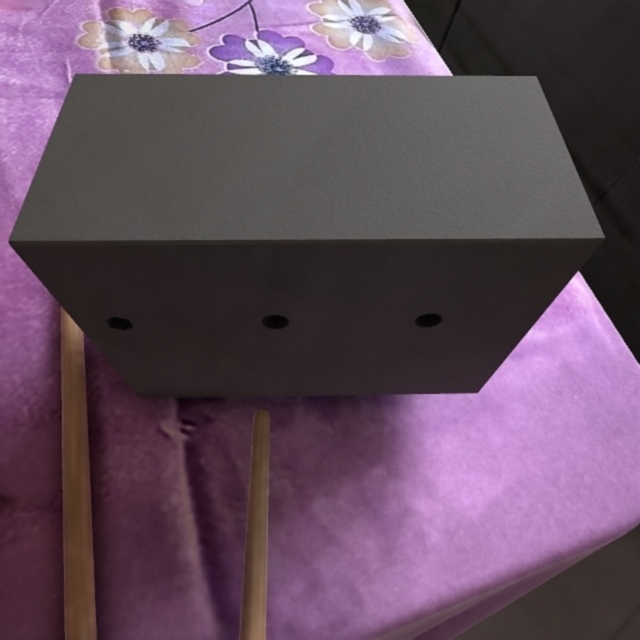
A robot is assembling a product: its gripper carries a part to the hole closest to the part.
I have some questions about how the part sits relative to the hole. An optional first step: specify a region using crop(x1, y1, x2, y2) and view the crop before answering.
crop(120, 270, 360, 510)
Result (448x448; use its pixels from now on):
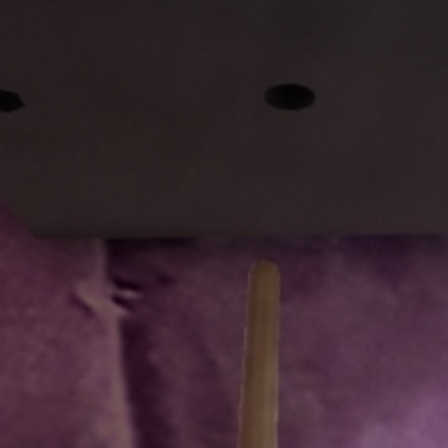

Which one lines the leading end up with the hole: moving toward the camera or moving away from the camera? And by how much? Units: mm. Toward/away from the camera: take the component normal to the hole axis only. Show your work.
Leading end at (264, 262), hole at (290, 97)
Gap along the axis ≈ 21.2 mm
Pushed straight in, it lands at (270, 124)
Its miss has a component of 27.6 px away from the camera
Scale that way ≈ 3.41 px/mm
Offset = 27.6 / 3.41 = 8.1 mm
Answer: Toward, 8.1 mm

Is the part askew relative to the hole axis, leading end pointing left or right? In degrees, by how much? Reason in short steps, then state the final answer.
Leading end at (264, 262)
10 mm back along its center line: (261, 336)
If it were straight, that would be at (261, 336)
The difference has a component of 0.1 px left
At about 7.79 px/mm, that's 0.1 / 7.79 = 0.0 mm
Its rear end leans asin(0.0 / 10) = 0° that way
Answer: 0 deg
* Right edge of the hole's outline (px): (316, 98)
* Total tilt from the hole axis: 0 deg
